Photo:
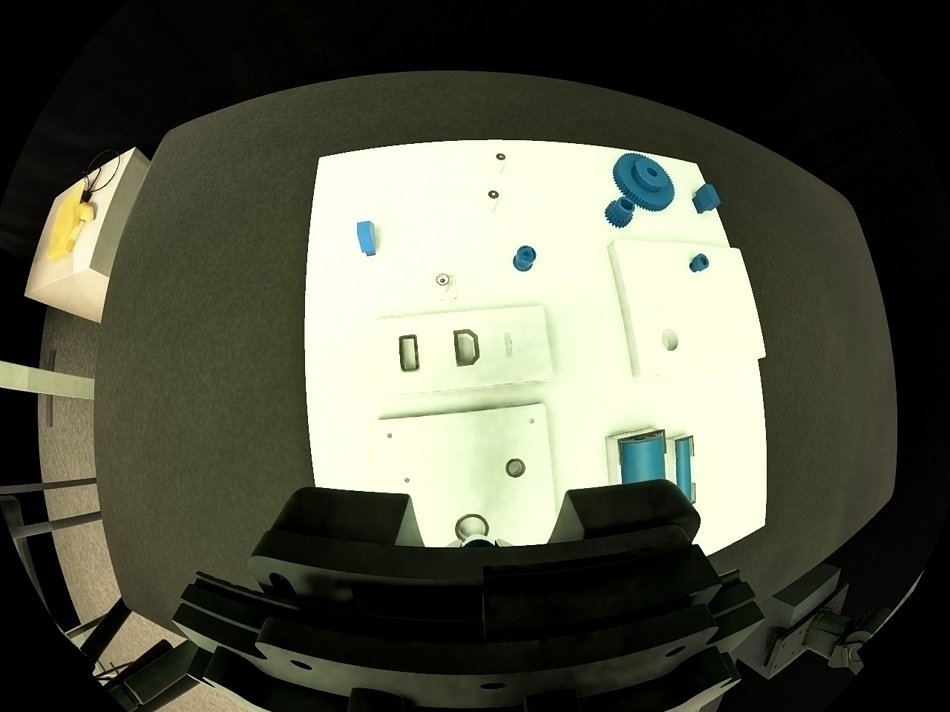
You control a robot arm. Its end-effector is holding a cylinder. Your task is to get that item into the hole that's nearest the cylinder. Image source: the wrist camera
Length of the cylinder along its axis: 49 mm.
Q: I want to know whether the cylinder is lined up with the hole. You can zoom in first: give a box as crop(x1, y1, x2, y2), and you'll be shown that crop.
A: crop(430, 490, 530, 590)
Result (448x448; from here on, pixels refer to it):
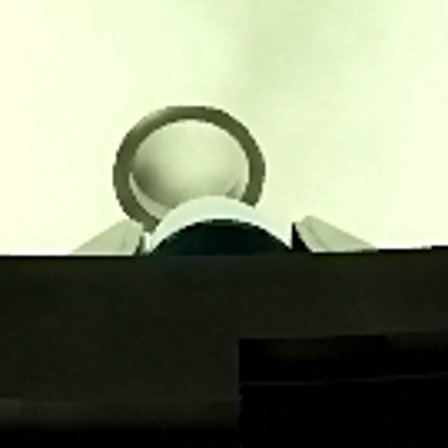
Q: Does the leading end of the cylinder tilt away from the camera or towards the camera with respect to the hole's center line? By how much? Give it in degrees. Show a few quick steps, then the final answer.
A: If it were straight, the cylinder would be seen about 23° from end-on
It's seen about 5° from end-on
Its back end leans 23 - 5 = 18° towards the camera, so its leading end points away from the camera
So: away, 18°
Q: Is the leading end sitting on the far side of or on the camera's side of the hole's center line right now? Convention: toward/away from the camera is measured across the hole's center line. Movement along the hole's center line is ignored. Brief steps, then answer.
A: Leading end at (214, 259), hole at (189, 175)
Gap along the axis ≈ 36.5 mm
Pushed straight in, it lands at (194, 164)
Its miss has a component of 10.1 px towards the camera
Scale that way ≈ 6.32 px/mm
Offset = 10.1 / 6.32 = 1.6 mm
So: camera's side
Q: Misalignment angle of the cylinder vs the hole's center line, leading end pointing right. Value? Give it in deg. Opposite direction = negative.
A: 0
